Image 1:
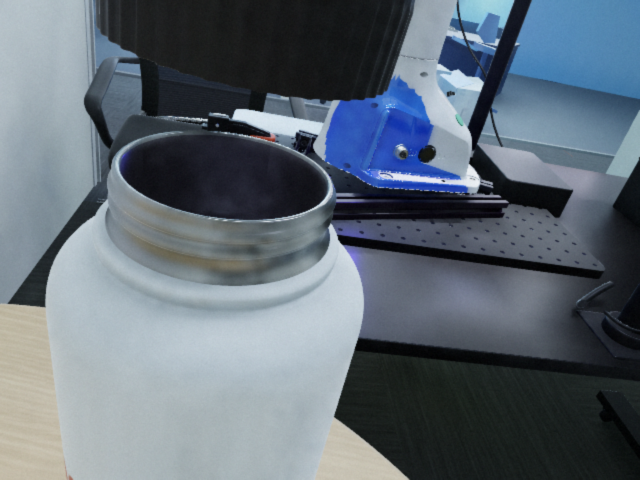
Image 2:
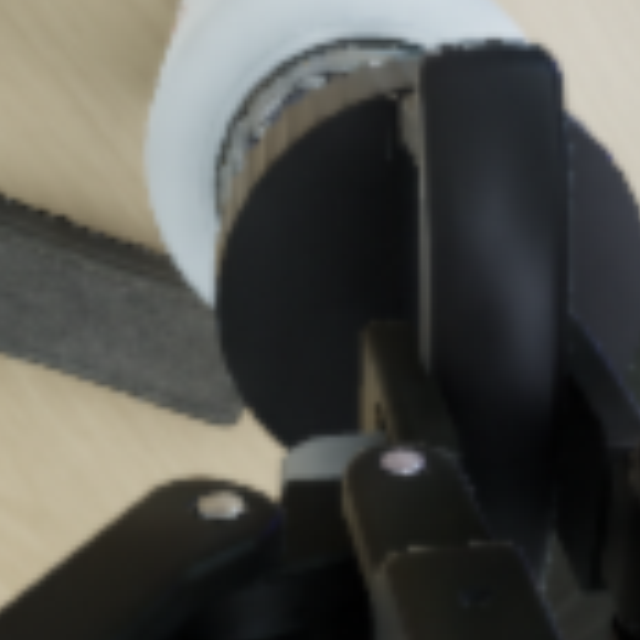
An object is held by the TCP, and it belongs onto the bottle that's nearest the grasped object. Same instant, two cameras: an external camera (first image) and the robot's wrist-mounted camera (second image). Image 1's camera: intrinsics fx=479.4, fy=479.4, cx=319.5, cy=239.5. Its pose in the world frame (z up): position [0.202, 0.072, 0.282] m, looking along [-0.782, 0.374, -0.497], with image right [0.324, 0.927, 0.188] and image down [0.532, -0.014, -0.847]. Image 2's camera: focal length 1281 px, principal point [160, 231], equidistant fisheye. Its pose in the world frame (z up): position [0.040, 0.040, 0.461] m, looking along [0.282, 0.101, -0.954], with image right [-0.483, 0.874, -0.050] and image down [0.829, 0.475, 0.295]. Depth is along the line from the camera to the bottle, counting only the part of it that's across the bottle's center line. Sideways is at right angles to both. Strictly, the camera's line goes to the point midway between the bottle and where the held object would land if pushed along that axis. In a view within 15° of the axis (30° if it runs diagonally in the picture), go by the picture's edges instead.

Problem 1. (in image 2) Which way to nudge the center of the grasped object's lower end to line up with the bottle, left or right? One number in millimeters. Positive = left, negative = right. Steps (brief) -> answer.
Leading end at [420, 255], bottle at [375, 209]
Gap along the axis ≈ 29.8 mm
Pushed straight on, it lands at [397, 205]
Its miss has a component of 21.4 px right
Scale that way ≈ 5.29 px/mm
Offset = 21.4 / 5.29 = 4.0 mm
So: 4.0

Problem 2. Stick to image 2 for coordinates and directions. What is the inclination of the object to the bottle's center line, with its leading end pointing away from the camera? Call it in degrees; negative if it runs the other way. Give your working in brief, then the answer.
If it were straight, the object would be seen about 20° from end-on
It's seen about 23° from end-on
Its tail end leans 23 - 20 = 3° farther from the camera, so its leading end points closer to the camera
So: -3
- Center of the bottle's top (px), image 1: [229, 168]
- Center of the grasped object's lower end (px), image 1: [251, 50]
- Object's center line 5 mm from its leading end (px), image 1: [255, 28]
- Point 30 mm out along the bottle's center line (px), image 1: [241, 50]
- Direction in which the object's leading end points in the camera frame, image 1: [-0.23, 0.83, 0.51]
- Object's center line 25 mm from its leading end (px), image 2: [444, 315]
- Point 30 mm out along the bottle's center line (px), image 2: [395, 259]
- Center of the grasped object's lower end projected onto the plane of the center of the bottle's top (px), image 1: [238, 164]

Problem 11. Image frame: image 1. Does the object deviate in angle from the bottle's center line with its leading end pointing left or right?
Left

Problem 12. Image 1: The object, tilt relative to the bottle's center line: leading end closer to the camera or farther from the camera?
Farther
